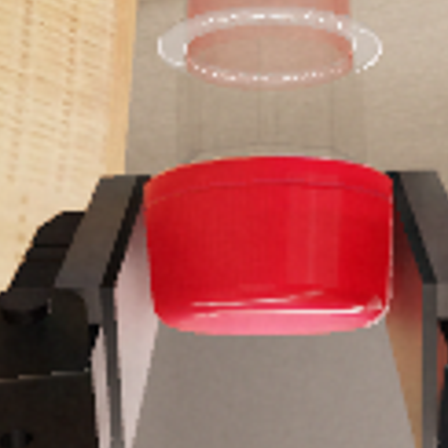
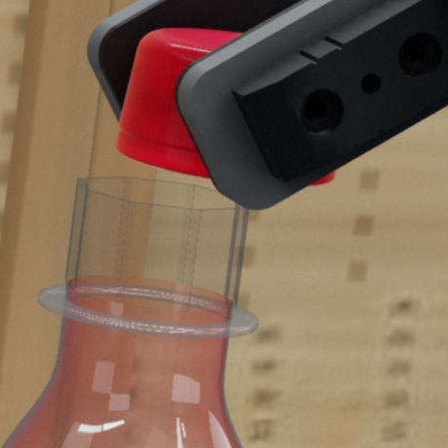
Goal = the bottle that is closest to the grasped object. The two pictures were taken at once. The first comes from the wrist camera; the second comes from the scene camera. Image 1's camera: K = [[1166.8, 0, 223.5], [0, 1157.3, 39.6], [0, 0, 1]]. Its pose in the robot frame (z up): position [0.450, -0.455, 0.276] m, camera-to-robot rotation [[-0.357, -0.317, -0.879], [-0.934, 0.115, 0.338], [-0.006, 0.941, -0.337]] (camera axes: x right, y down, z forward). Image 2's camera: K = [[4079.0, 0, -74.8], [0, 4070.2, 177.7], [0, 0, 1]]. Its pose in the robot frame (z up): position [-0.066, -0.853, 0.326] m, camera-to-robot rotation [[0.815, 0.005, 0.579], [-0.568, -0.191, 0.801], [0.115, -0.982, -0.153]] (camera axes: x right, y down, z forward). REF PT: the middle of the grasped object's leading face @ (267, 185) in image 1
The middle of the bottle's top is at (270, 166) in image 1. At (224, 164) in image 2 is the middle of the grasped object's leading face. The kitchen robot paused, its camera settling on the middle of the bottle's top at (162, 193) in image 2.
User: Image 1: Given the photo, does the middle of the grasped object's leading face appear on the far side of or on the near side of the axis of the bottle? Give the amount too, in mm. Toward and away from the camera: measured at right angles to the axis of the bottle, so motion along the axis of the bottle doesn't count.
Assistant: near side, 9.1 mm
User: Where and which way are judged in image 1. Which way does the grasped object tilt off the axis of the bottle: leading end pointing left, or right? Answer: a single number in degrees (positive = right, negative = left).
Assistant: -1
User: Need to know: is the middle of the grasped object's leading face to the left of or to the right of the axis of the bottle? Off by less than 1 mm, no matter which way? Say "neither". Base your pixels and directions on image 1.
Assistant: neither
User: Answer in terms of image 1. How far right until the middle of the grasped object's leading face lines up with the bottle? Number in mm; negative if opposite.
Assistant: +0.3
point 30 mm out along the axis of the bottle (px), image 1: (272, 390)
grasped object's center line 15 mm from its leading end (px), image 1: (270, 301)
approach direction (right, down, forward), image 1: [0.01, -0.94, 0.34]
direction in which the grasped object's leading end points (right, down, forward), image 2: [-0.13, 0.98, 0.16]
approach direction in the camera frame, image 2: [-0.11, 0.98, 0.15]
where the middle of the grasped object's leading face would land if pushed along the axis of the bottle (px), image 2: (220, 196)
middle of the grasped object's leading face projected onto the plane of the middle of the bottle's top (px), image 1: (267, 149)
